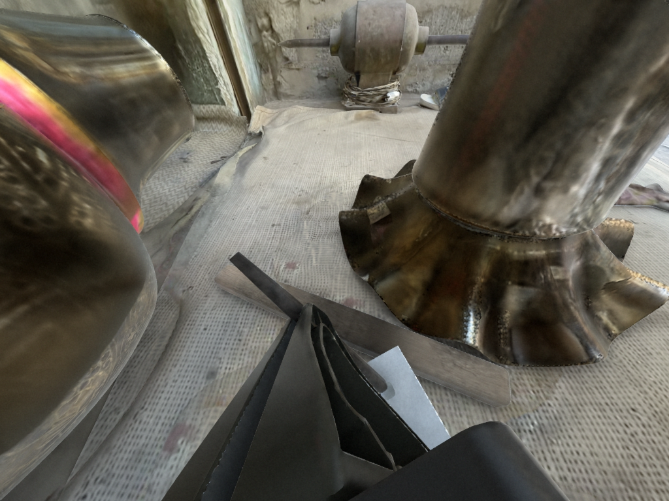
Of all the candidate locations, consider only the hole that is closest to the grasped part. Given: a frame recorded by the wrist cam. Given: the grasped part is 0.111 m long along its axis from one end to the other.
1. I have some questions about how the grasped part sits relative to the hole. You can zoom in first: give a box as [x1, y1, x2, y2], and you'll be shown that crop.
[310, 330, 410, 430]
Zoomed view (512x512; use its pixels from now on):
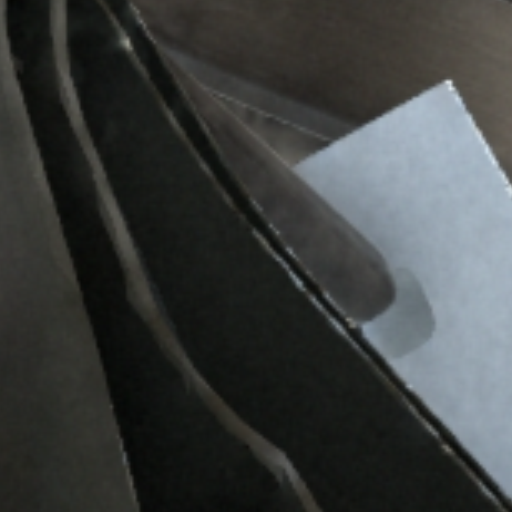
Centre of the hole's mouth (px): [394, 312]
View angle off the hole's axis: 24°
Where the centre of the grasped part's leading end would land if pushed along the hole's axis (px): [380, 301]
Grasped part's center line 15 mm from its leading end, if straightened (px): [326, 237]
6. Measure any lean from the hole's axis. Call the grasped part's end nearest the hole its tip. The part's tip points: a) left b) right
b
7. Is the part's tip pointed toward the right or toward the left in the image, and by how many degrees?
Toward the right, 12°
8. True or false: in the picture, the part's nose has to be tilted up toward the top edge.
True
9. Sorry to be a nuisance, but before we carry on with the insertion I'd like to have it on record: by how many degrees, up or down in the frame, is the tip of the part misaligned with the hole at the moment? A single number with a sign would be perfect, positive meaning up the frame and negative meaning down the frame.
-8°
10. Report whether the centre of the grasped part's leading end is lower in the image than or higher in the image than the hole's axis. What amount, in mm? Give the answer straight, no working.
1.4 mm higher
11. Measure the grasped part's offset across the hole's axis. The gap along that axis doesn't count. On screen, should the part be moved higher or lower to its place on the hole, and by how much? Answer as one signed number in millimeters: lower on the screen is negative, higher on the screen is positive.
-1.4 mm
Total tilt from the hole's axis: 15°
